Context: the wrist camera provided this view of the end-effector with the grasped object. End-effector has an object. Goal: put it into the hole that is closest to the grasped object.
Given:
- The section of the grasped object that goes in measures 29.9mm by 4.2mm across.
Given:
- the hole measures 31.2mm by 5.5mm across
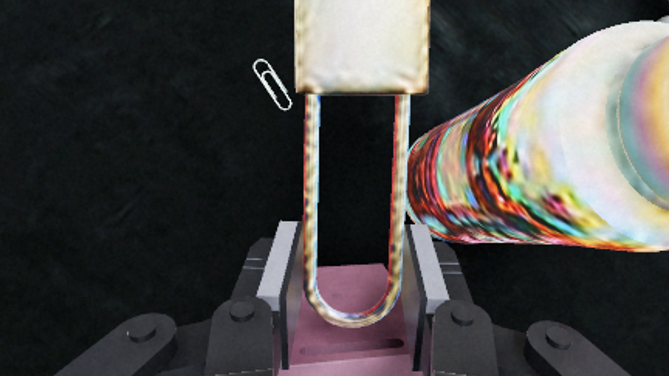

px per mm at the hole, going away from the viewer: 1.8
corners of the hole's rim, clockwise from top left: (299, 346), (401, 337), (406, 346), (300, 356)
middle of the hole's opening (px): (352, 346)
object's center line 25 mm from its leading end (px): (351, 248)
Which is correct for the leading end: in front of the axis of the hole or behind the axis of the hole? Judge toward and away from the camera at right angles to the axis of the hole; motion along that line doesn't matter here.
behind
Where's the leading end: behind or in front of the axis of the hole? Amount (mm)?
5.4 mm behind
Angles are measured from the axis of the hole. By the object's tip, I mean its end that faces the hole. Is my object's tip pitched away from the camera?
No.
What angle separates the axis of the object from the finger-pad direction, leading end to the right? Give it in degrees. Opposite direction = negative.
2
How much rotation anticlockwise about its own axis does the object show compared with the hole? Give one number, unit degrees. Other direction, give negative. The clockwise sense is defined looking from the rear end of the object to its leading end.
-10
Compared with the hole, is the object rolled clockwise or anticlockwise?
clockwise
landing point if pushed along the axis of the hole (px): (351, 337)
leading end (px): (351, 327)
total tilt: 2°
